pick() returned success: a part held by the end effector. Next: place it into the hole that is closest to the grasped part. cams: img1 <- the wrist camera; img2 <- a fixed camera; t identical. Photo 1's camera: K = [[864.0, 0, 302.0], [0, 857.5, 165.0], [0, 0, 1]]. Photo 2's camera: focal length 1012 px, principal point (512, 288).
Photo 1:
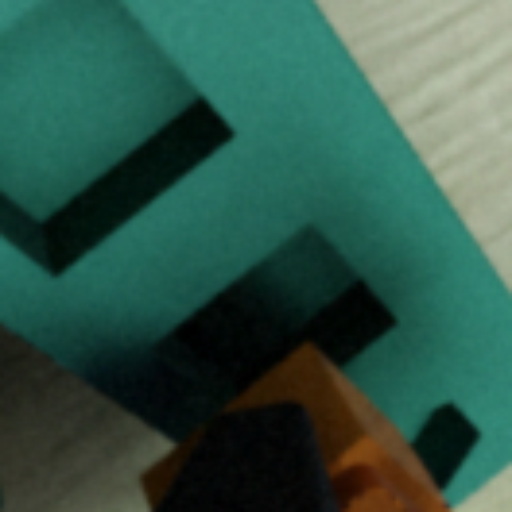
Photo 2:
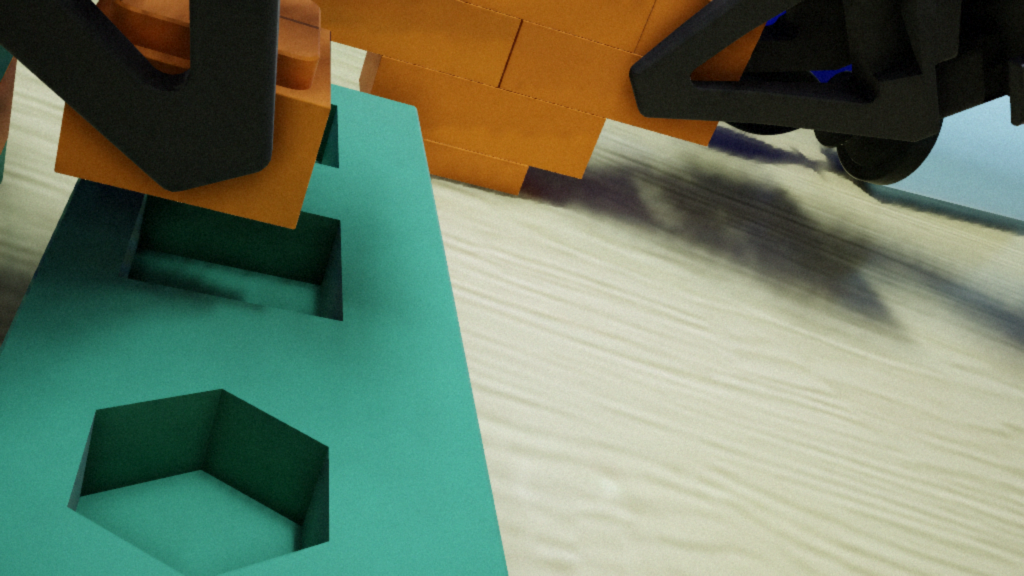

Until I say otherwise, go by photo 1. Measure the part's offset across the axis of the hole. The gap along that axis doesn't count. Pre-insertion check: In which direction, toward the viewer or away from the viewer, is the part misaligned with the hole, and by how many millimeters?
Away from the viewer, 6.0 mm

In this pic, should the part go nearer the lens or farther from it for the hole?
Nearer

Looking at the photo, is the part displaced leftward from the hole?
Yes
